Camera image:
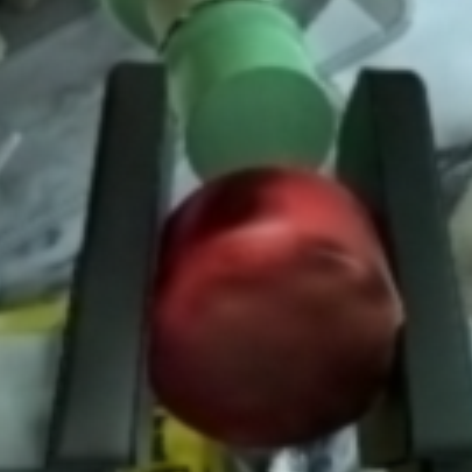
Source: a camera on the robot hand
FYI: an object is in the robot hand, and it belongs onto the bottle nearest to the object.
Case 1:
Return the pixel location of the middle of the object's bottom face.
[267, 259]
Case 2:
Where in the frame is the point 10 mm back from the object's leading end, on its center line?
[270, 333]
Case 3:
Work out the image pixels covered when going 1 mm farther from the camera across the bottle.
6.1
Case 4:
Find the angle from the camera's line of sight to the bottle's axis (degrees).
32
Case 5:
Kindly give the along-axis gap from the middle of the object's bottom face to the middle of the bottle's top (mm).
24.9
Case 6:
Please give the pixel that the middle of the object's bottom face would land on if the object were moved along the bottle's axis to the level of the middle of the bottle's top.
[228, 140]
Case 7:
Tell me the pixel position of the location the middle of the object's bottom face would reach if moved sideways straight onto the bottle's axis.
[311, 252]
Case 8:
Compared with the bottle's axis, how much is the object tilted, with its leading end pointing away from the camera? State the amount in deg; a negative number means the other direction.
3
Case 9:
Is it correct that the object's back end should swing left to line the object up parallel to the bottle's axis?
no
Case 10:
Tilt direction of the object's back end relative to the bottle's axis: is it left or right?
left
